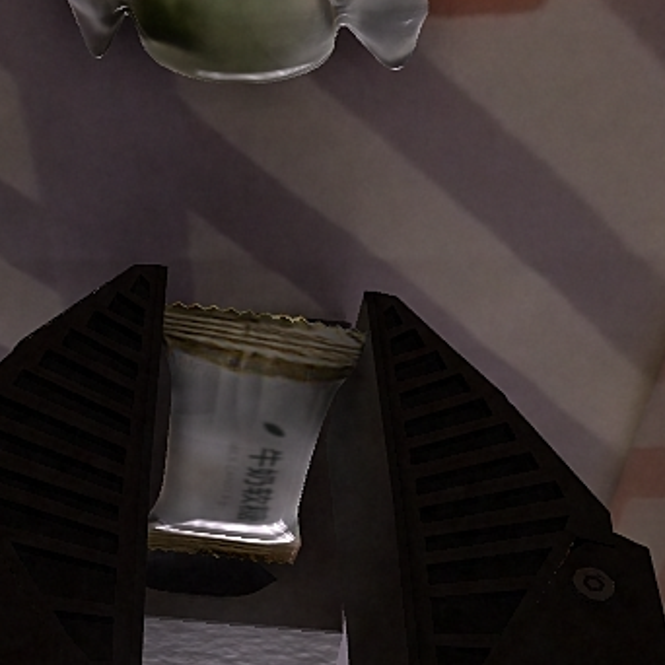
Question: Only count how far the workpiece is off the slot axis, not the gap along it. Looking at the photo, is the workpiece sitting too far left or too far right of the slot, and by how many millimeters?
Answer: Too far right, 3 mm
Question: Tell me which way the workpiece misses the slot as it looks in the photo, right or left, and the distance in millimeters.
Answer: Right, 3 millimeters
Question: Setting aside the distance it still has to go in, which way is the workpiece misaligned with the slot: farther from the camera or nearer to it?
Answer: Farther
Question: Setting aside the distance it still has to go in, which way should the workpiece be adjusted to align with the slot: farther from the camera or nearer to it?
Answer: Nearer
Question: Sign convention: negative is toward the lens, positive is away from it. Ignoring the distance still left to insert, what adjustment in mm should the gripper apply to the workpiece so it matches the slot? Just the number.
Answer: -2
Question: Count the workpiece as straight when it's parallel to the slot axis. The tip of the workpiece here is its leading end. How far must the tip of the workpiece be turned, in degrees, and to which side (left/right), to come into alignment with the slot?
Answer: 4 degrees, right
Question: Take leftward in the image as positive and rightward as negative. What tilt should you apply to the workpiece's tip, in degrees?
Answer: -4°
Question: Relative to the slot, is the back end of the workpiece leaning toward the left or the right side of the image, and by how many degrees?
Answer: Toward the right side, 4 degrees
